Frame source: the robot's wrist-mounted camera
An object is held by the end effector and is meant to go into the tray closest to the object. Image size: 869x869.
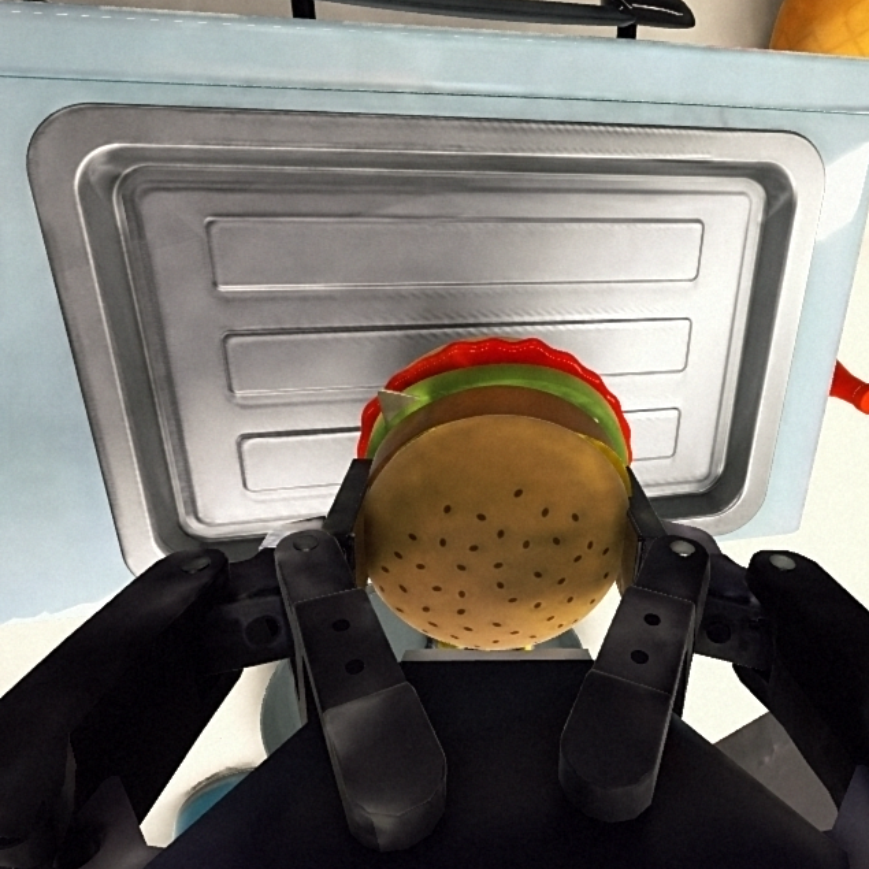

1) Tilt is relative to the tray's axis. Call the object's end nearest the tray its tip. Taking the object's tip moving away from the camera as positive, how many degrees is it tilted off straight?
-6°

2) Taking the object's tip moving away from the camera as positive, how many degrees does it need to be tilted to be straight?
6°

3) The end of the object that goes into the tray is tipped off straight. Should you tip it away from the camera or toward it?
away

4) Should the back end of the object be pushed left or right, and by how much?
Right, 12°

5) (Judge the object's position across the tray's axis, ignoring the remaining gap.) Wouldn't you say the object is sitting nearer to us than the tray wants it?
No
